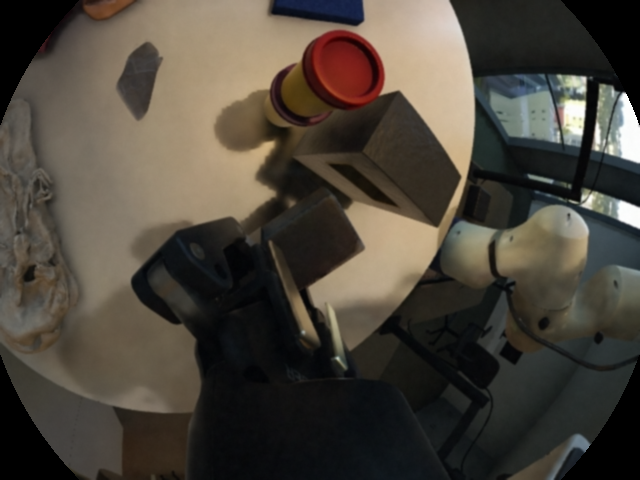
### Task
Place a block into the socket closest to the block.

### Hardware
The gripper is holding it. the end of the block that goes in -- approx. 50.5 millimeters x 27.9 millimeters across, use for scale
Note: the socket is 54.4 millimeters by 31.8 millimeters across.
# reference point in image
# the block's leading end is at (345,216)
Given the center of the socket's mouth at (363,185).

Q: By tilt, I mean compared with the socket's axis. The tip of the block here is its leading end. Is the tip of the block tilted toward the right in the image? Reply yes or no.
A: yes
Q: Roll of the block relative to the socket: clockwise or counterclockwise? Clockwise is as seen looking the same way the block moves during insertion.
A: counterclockwise
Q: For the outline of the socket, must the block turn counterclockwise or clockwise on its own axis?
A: clockwise
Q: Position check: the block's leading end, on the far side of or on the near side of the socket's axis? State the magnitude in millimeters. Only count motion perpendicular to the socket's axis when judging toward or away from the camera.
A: Unclear from this view: somewhere between 7 mm to the near side and 6 mm to the far side. A closer look or another angle would help.
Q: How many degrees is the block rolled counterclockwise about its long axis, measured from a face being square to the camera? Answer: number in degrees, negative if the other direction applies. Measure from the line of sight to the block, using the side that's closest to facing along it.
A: -25
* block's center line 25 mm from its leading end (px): (316,235)
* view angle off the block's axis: 85°
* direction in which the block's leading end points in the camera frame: [0.83, -0.55, -0.05]
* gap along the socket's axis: 27 mm
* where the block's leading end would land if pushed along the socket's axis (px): (363,185)
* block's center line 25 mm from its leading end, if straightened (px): (328,246)
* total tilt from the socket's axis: 26°
